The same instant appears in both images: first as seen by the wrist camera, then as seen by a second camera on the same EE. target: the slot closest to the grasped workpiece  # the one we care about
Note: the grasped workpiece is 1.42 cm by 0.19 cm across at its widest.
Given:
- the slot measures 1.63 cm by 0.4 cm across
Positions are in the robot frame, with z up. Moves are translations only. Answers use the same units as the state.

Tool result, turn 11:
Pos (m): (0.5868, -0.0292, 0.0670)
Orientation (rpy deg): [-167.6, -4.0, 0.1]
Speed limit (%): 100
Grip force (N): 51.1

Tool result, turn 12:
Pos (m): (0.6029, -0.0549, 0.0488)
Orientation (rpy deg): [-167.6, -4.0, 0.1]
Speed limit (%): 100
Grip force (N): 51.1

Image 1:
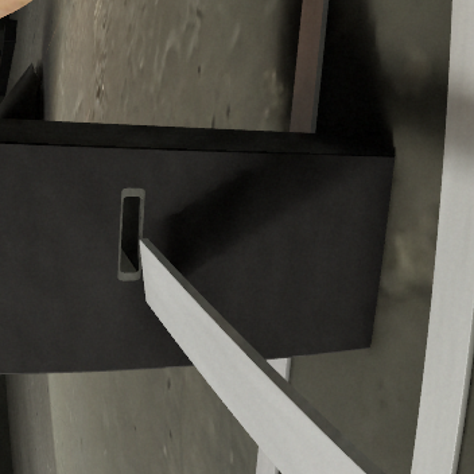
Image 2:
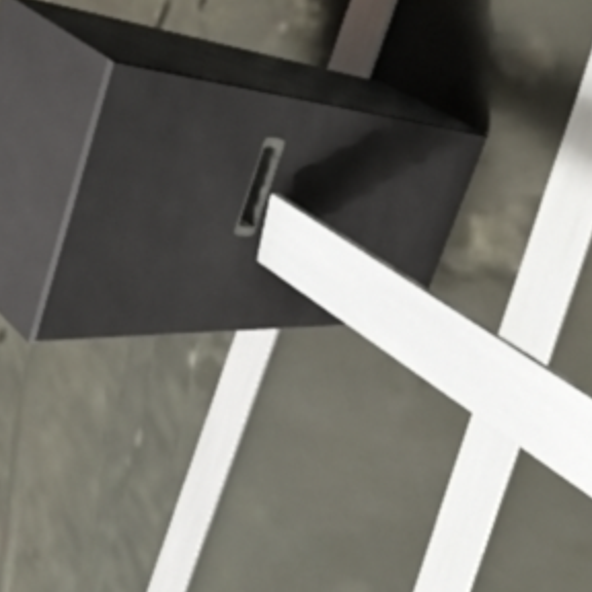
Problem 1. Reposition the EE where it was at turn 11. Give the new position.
(0.5868, -0.0292, 0.0670)

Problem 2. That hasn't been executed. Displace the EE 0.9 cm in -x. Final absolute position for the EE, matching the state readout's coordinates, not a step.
(0.5939, -0.0549, 0.0488)
